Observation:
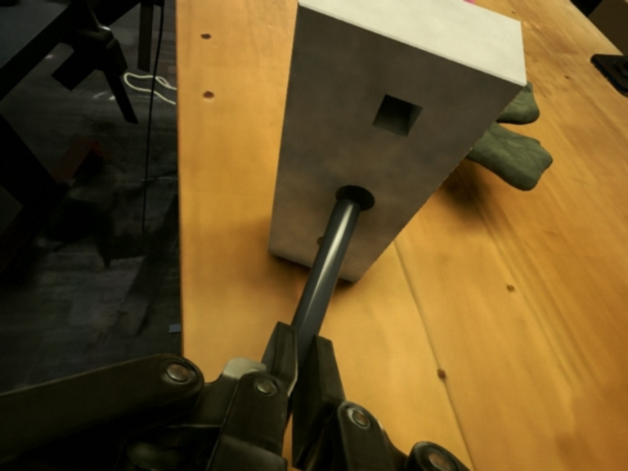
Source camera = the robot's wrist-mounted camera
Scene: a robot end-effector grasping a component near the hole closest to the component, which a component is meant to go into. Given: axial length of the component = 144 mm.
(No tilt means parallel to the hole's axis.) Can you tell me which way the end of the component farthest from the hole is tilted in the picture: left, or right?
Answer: Left

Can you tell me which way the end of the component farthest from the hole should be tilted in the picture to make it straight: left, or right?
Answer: Right

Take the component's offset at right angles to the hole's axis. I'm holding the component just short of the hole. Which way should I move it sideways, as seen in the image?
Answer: Right.

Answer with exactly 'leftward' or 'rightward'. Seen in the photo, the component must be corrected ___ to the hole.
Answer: rightward

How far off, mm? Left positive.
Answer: 1.7 mm

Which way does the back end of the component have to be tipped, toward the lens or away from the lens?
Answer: Toward the lens

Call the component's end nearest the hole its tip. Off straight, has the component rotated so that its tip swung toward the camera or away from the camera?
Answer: Toward the camera
